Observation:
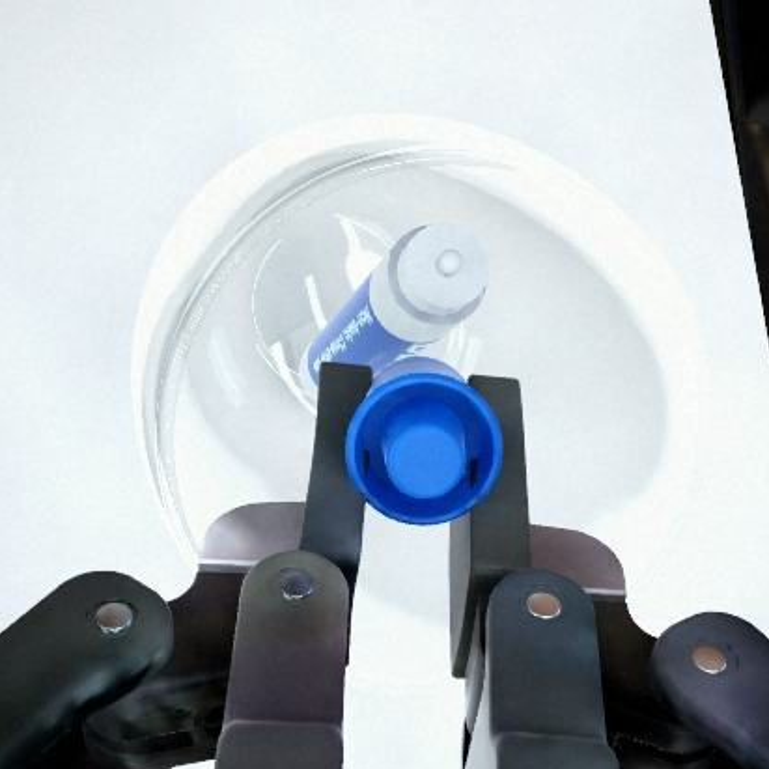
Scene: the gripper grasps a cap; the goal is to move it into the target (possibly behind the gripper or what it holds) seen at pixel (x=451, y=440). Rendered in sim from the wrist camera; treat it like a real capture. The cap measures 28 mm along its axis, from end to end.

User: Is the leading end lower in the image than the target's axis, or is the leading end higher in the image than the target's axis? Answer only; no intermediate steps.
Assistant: higher
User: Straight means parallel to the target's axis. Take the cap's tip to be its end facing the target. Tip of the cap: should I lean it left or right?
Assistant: Left.
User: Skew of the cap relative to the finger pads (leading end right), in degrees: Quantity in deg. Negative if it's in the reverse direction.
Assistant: 0
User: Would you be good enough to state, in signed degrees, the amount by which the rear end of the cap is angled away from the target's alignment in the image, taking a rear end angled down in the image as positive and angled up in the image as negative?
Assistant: -3°
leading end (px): (418, 412)
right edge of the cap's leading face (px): (474, 410)
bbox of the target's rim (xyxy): [177, 163, 700, 686]
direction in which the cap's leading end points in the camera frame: [-0.07, -0.23, 0.97]
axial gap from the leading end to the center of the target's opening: 4 mm
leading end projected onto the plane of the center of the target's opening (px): (413, 405)
